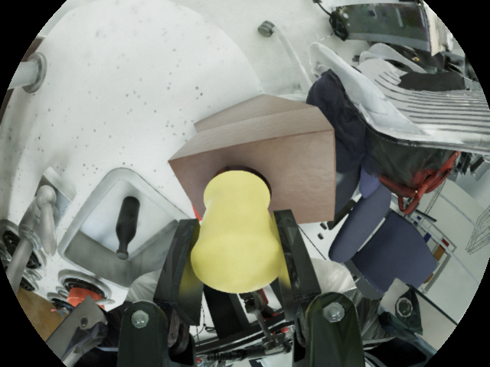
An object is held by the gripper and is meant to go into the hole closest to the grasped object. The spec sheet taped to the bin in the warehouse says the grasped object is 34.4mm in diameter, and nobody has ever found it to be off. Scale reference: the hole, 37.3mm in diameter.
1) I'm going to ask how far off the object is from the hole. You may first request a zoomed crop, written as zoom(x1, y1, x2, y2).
zoom(110, 60, 340, 290)
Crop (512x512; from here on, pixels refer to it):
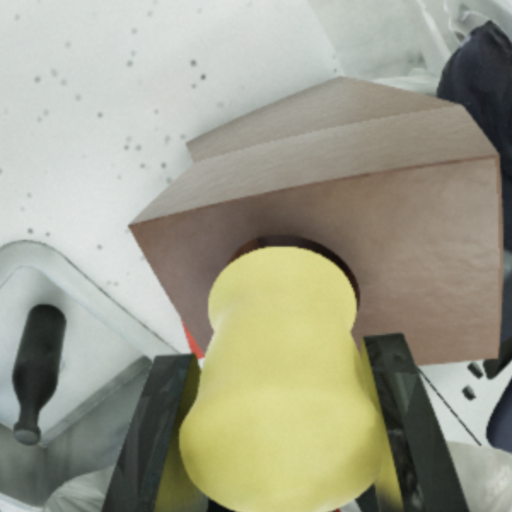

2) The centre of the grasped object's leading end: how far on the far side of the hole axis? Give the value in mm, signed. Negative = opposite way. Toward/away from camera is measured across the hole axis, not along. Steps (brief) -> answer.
Leading end at [282, 312], hole at [290, 293]
Gap along the axis ≈ 13.5 mm
Pushed straight in, it lands at [294, 277]
Its miss has a component of 17.1 px towards the camera
Scale that way ≈ 2.85 px/mm
Offset = 17.1 / 2.85 = 6.0 mm
So: -6.0

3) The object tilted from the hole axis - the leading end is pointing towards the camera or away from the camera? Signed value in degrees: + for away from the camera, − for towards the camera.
12

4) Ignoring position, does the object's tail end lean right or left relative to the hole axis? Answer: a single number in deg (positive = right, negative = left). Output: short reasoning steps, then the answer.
Leading end at [282, 312]
30 mm back along its center line: [282, 410]
If it were straight, that would be at [244, 421]
The difference has a component of 31.9 px right
At about 5.64 px/mm, that's 31.9 / 5.64 = 5.7 mm
Its tail end leans asin(5.7 / 30) = 11° that way, so its leading end points left
So: 11

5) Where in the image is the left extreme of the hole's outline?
[225, 271]

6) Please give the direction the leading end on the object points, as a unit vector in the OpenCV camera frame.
[-0.04, -0.49, 0.87]
